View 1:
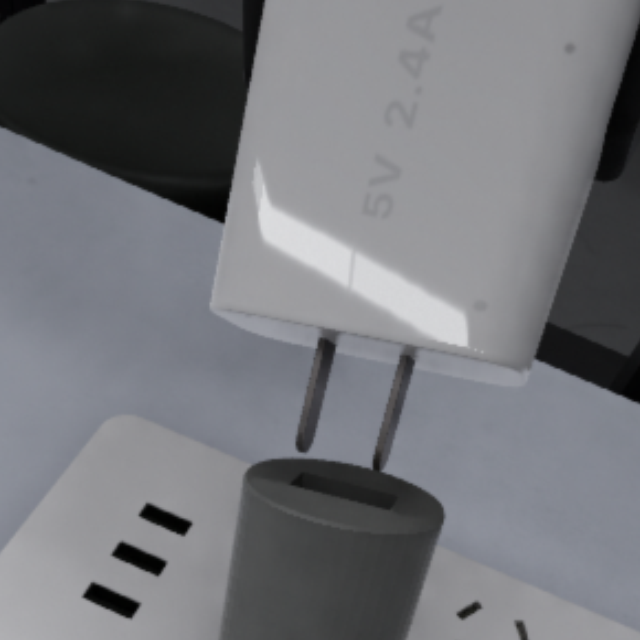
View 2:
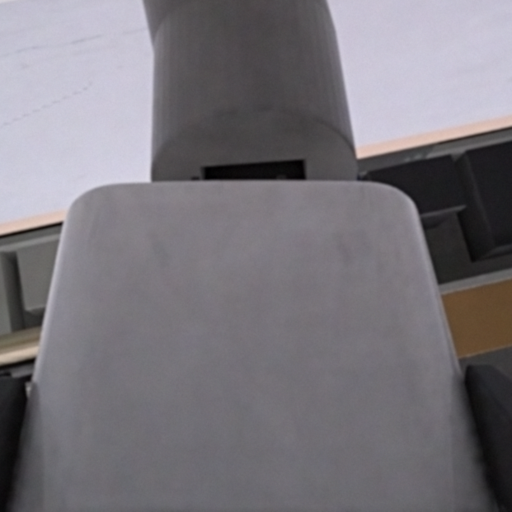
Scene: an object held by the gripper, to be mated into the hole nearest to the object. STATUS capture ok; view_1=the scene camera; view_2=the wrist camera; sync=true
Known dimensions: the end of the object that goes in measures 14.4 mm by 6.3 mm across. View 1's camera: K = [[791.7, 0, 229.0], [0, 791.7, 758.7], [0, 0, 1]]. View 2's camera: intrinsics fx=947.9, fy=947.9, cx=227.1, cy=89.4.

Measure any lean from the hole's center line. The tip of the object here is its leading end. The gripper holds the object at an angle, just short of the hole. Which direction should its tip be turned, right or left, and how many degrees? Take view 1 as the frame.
Right, 2 degrees
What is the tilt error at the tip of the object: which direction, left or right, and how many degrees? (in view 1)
Left, 2°
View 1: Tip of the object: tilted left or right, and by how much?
Left by 2°
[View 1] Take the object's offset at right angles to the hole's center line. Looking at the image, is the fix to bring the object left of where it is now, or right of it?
The fix is to bring it right.
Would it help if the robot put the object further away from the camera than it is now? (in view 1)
No
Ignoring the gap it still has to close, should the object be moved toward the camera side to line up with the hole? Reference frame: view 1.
Yes
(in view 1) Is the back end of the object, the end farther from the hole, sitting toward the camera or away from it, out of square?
Away from it
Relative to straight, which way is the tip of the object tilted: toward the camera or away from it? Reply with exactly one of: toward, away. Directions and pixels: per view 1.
toward
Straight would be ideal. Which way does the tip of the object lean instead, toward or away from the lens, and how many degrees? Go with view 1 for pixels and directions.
Toward the lens, 13°
